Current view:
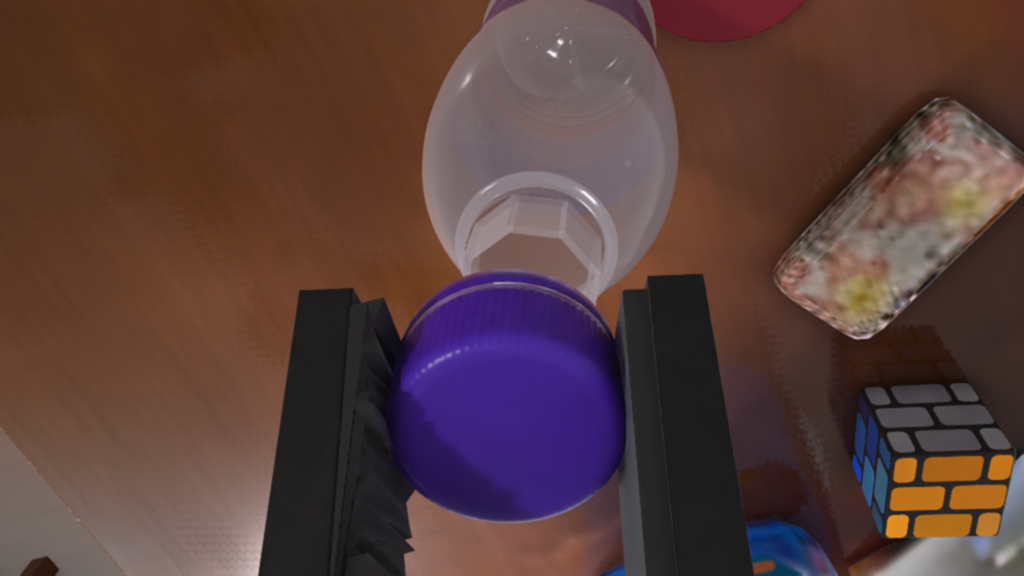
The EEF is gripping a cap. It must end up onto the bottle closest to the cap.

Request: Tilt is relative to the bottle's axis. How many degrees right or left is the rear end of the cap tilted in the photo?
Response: 5° right.
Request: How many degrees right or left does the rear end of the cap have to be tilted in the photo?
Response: 5° left.
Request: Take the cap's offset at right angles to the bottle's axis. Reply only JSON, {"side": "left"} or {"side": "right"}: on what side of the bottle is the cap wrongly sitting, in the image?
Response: {"side": "left"}
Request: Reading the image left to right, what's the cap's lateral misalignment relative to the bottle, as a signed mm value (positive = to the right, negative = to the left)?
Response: -1.4 mm
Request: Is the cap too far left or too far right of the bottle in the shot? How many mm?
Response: Left, 1.4 mm
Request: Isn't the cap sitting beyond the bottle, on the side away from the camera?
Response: No
